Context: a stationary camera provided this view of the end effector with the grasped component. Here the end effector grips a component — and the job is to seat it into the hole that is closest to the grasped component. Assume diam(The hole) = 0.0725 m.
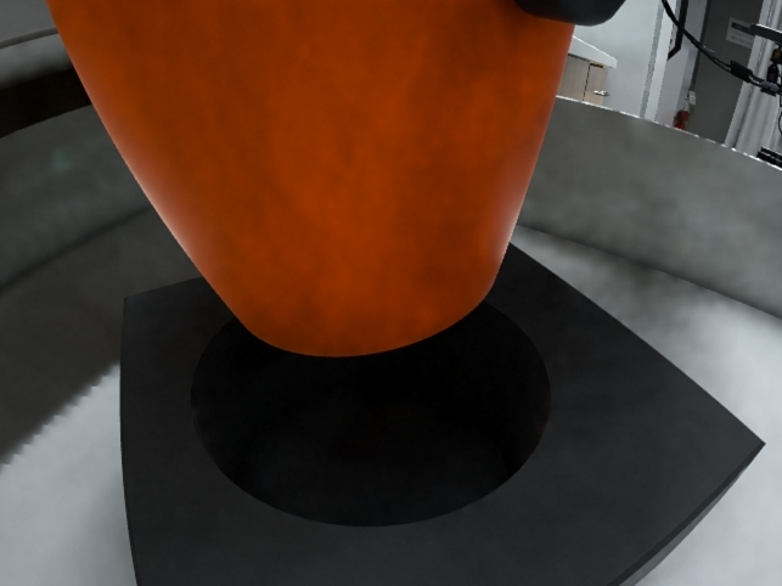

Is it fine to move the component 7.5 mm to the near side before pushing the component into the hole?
Not yet. Tilt the component's rear end 8 deg right and 6 deg to the far side, pivoting on its leading end. Then make that move, and push it straight in.
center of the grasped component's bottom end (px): (362, 262)
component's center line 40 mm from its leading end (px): (331, 46)
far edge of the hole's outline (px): (368, 273)
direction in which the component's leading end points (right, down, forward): [0.03, 0.70, 0.72]
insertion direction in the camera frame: [-0.10, 0.78, 0.62]
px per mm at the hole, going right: 5.0
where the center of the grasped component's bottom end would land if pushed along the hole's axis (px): (363, 340)
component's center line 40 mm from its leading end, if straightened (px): (369, 42)
